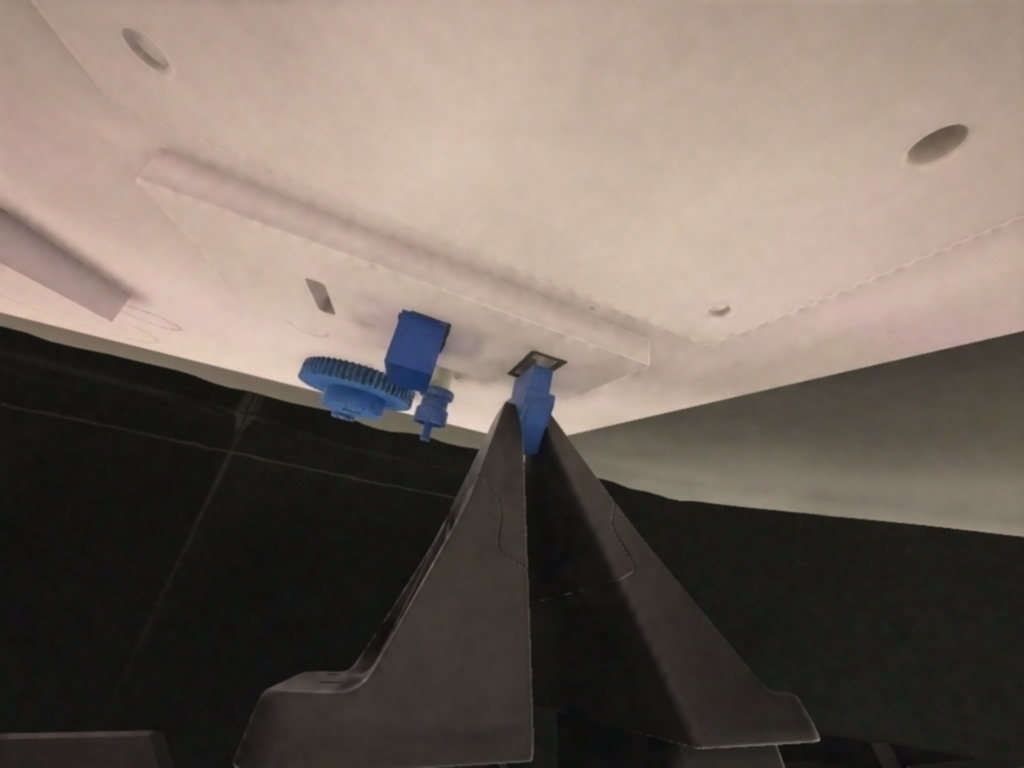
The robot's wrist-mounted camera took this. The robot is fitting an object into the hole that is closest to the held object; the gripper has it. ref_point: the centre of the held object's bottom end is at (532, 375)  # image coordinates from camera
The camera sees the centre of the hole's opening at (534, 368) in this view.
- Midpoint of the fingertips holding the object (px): (526, 413)
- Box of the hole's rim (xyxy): [511, 353, 560, 380]
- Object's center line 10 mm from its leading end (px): (527, 402)
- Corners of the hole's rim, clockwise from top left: (511, 374), (535, 353), (560, 362), (533, 380)
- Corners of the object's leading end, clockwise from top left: (514, 379), (535, 363), (553, 370), (530, 384)
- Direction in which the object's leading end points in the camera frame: [0.19, -0.92, 0.33]
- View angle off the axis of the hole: 67°
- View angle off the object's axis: 68°
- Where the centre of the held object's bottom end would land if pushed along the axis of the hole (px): (532, 373)
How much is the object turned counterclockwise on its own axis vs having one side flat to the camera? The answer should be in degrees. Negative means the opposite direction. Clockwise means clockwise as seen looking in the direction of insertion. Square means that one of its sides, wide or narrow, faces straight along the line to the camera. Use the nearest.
-20
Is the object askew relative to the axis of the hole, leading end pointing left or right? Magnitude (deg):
0°
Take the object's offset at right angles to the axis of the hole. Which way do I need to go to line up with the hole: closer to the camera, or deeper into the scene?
Closer to the camera.
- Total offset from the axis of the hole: 4.2 mm
